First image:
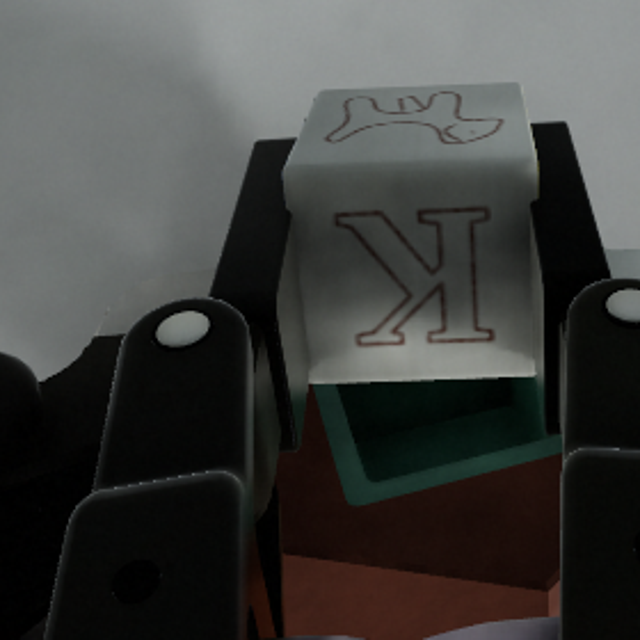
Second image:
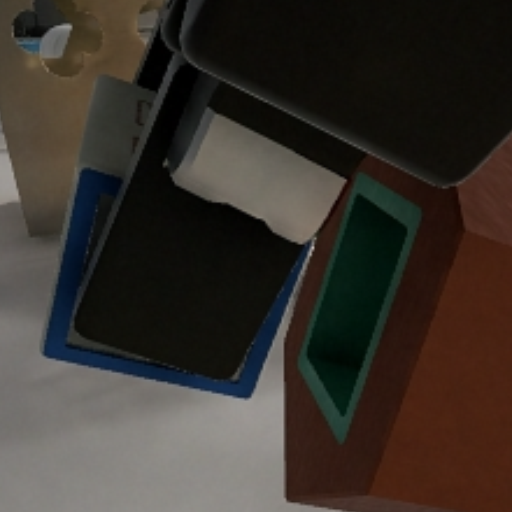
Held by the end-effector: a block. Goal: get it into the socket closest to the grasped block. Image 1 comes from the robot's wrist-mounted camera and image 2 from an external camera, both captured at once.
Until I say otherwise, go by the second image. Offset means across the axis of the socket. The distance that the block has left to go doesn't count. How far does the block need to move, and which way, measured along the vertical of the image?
1 mm toward the bottom

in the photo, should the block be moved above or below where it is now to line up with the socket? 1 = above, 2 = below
2

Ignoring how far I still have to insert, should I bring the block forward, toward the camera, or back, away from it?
I should bring it back.

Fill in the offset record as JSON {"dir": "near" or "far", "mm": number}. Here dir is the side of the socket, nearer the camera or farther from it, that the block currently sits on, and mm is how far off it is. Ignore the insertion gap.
{"dir": "near", "mm": 3}

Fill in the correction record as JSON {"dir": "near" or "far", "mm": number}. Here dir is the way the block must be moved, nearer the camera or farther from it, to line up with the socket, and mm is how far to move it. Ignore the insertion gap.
{"dir": "far", "mm": 3}
